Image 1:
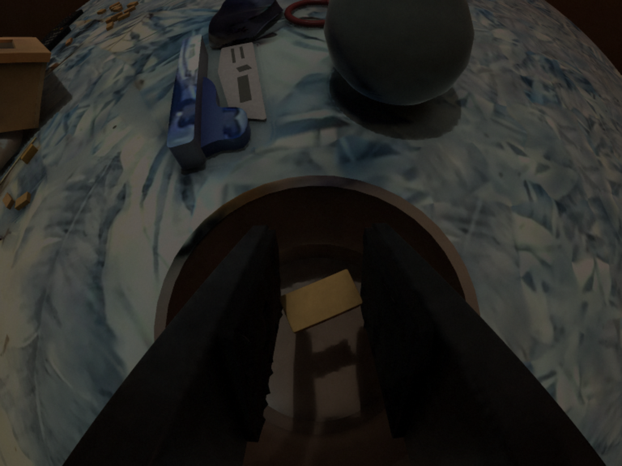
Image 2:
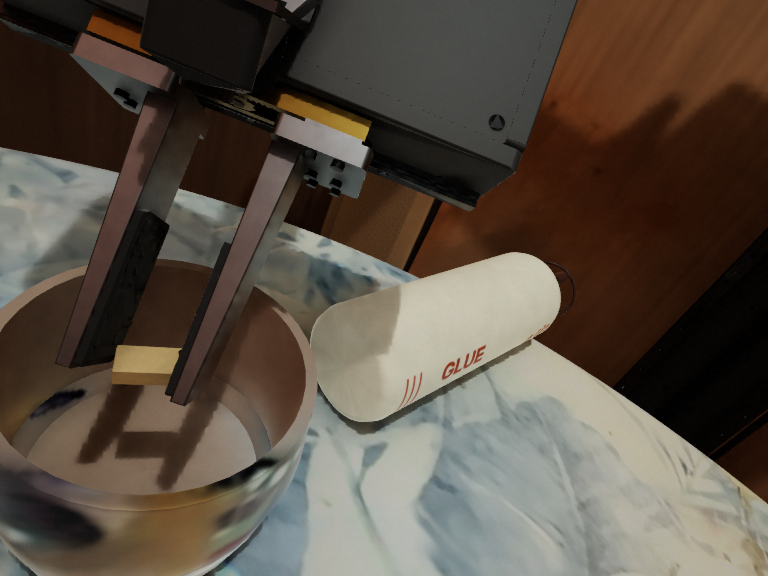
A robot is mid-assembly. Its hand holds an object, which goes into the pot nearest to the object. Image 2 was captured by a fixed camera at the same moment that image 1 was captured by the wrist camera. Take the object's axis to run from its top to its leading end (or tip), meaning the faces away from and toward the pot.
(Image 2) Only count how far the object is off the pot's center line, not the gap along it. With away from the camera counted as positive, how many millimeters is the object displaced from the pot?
-6.5 mm

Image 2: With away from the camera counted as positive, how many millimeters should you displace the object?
6.5 mm

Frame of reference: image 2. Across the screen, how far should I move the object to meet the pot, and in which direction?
3.7 mm to the right

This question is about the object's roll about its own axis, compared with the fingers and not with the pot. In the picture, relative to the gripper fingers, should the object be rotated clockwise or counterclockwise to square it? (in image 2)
It should be rotated clockwise.

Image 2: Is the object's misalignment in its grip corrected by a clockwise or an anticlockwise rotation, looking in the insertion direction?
Clockwise

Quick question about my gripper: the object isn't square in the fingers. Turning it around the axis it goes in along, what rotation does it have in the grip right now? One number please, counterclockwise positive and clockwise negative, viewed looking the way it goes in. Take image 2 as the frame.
22°
